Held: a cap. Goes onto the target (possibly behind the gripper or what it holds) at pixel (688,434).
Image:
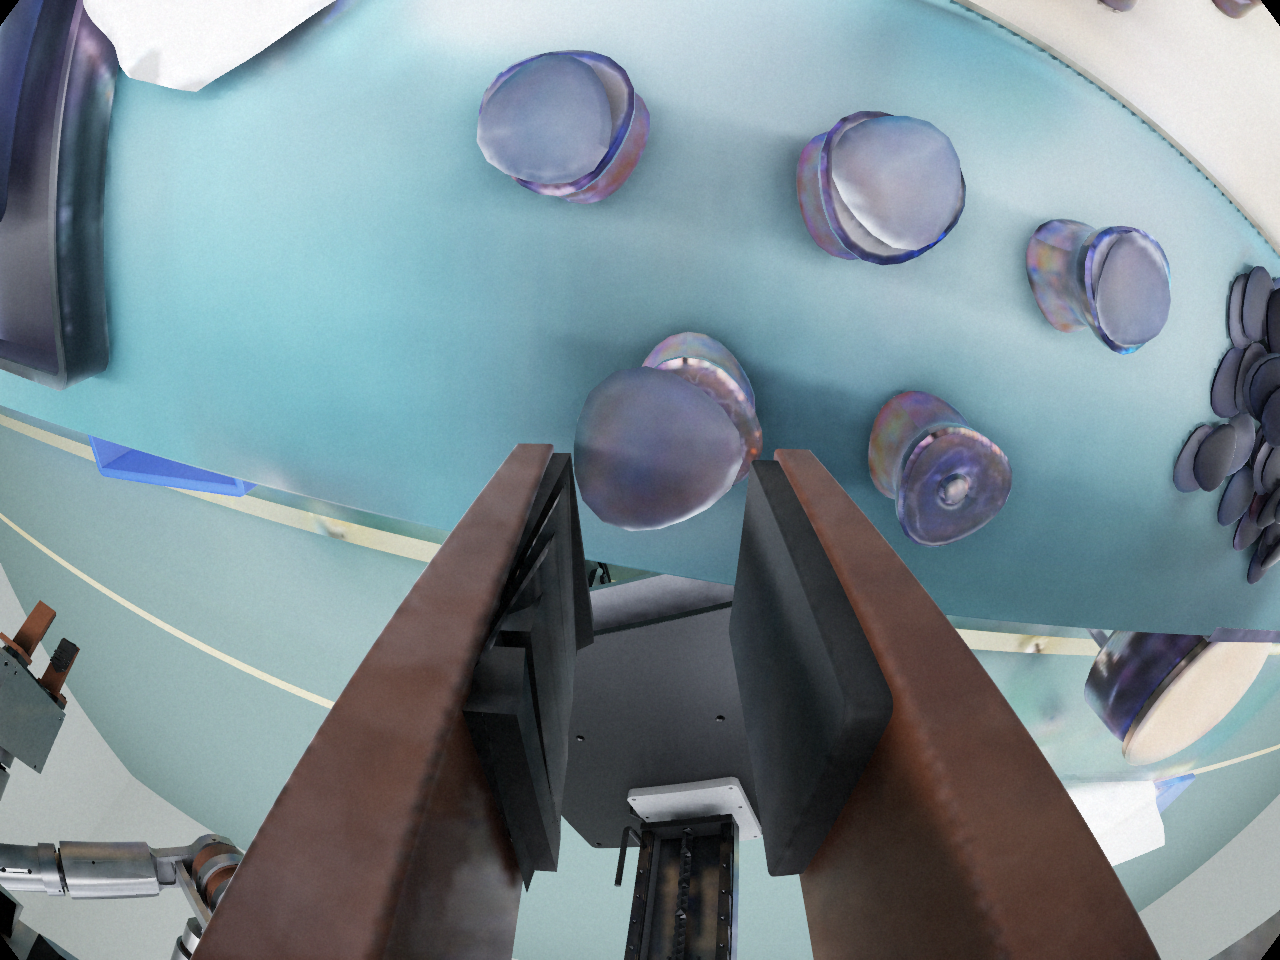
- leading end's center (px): (653, 451)
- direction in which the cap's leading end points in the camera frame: [0.00, -0.33, 0.94]
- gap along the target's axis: 19.6 mm
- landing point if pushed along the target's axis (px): (664, 400)
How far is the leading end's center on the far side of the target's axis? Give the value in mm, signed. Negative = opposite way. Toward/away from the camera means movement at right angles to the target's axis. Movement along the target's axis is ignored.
-4.9
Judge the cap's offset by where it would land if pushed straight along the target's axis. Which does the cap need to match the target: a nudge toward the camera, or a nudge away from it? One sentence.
It needs a nudge away from the camera.
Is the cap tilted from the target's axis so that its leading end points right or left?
left
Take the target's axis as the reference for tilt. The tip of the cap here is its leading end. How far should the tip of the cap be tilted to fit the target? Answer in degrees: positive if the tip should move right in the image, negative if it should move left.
+5°
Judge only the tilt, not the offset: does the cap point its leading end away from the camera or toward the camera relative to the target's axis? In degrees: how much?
away, 7°
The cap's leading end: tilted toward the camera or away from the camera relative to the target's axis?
away
